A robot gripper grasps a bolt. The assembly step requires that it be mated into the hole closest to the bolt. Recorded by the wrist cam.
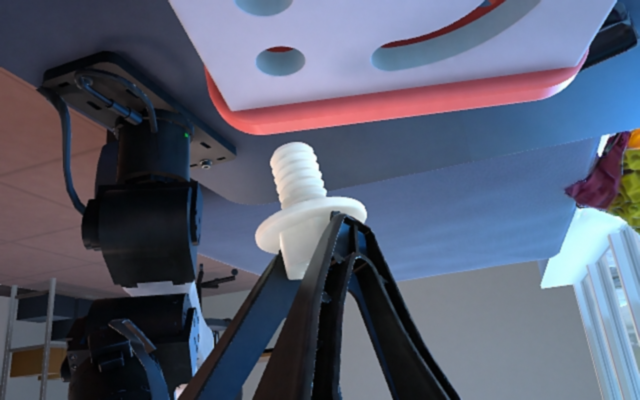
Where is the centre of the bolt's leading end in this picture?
(291, 151)
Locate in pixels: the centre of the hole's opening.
(280, 62)
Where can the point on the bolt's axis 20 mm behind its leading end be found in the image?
(306, 208)
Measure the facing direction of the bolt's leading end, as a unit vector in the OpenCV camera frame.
[-0.25, -0.88, 0.41]
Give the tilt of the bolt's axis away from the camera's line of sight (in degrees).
60°
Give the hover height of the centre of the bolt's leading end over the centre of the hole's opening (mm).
26.7 mm
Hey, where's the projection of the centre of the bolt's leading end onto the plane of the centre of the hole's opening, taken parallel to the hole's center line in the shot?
(285, 77)
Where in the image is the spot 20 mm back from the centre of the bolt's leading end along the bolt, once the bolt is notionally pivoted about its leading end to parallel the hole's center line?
(295, 212)
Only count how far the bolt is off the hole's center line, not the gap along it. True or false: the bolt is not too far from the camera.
False
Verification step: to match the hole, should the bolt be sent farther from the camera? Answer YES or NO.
NO
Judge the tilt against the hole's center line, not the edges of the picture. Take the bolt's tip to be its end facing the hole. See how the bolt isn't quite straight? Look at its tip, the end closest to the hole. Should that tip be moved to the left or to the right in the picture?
Right
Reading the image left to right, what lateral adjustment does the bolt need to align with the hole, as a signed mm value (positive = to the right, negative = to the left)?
-1.2 mm
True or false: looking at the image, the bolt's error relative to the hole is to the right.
True
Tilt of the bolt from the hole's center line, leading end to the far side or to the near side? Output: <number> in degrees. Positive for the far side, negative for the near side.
5
